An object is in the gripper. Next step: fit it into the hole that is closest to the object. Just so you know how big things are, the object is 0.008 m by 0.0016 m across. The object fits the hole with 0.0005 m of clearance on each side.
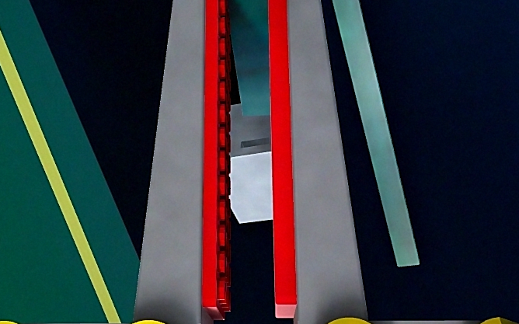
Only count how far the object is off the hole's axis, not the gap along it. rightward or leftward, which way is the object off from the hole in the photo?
rightward
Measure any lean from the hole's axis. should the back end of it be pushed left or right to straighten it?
left
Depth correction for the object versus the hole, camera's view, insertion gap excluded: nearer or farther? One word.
farther
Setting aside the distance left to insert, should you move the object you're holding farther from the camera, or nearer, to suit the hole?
Farther
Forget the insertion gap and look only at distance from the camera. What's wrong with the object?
Too close to the camera.
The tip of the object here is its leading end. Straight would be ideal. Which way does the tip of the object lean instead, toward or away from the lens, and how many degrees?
Away from the lens, 32.6°
